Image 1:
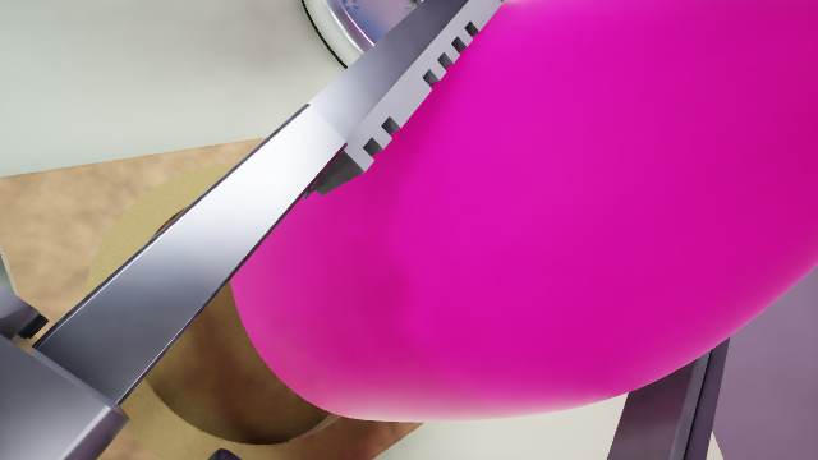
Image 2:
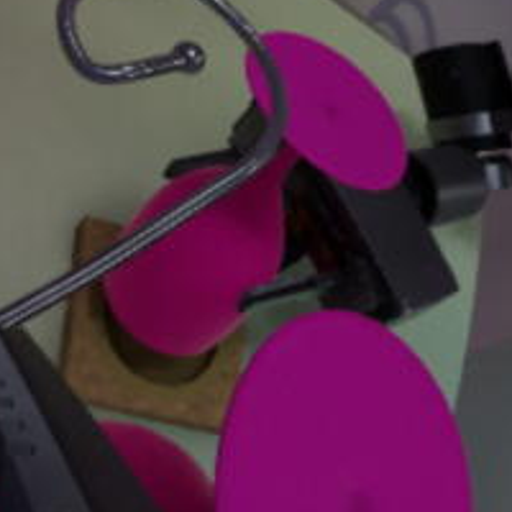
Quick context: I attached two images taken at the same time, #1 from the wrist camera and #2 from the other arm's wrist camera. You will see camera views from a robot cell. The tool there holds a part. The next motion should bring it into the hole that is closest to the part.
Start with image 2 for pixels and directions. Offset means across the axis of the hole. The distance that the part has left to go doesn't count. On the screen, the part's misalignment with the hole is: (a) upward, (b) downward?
(a) upward
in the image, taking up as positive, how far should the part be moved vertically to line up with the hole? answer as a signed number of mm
-7.8 mm
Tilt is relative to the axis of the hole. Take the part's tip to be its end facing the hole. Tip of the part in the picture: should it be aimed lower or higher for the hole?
higher
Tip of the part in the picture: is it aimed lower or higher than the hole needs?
lower
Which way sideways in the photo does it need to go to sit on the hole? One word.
right
